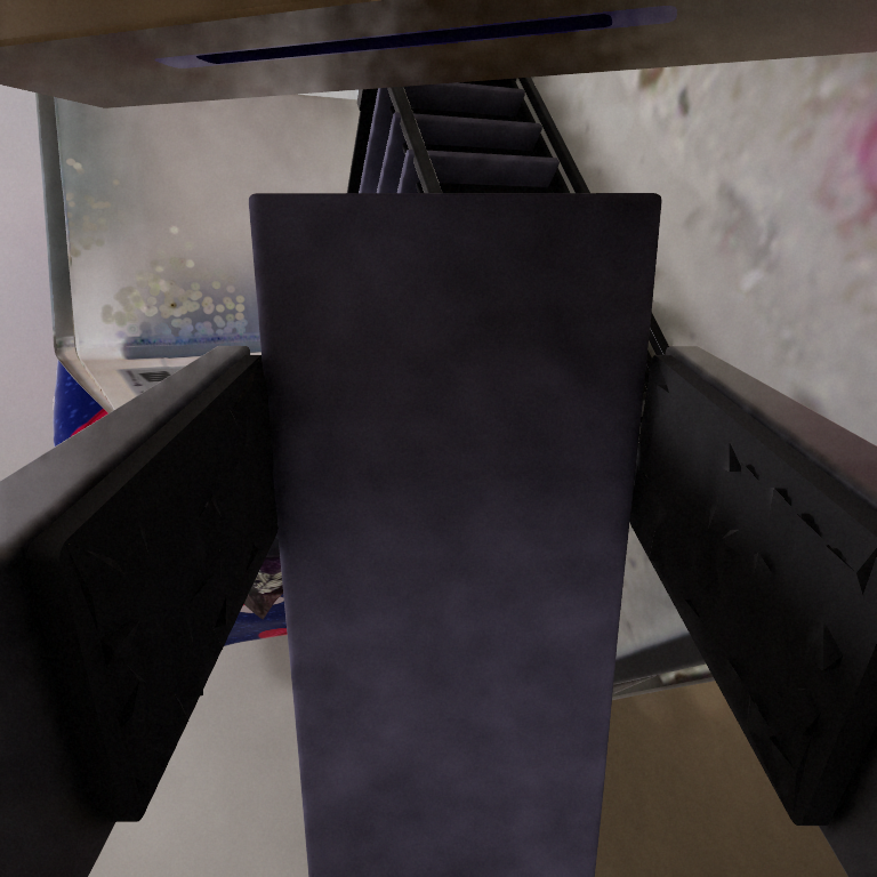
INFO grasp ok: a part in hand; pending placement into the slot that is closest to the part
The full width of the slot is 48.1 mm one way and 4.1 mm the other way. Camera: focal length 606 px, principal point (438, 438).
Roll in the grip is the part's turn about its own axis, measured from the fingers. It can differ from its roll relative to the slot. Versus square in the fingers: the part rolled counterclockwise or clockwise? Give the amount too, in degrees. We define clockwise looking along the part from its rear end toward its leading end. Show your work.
Across its leading end, its midline runs from (251, 193) to (658, 193)
Square in the fingers, that would run from (252, 193) to (659, 193)
So it's rolled about 1° clockwise
=> 1° clockwise
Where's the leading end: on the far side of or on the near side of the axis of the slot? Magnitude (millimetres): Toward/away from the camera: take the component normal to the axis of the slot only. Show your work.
Leading end at (455, 193), slot at (384, 42)
Gap along the axis ≈ 15.4 mm
Pushed straight in, it lands at (457, 37)
Its miss has a component of 6.7 px to the near side
Scale that way ≈ 2.8 px/mm
Offset = 6.7 / 2.8 = 2.4 mm
=> 2.4 mm to the near side
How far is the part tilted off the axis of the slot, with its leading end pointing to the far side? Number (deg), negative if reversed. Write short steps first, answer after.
If it were straight, the part would be seen about 87° from end-on
It's seen about 85° from end-on
Its rear end leans 87 - 85 = 2° to the near side, so its leading end points to the far side
=> +2
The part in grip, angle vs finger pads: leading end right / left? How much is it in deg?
0°
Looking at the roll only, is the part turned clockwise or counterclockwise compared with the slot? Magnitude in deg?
20° clockwise
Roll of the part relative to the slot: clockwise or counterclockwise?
clockwise
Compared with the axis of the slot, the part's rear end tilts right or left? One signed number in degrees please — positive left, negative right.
0
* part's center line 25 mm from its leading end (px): (454, 406)
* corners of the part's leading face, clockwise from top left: (247, 192), (663, 192), (654, 194), (254, 194)
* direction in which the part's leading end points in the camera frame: [0.00, -0.95, -0.30]
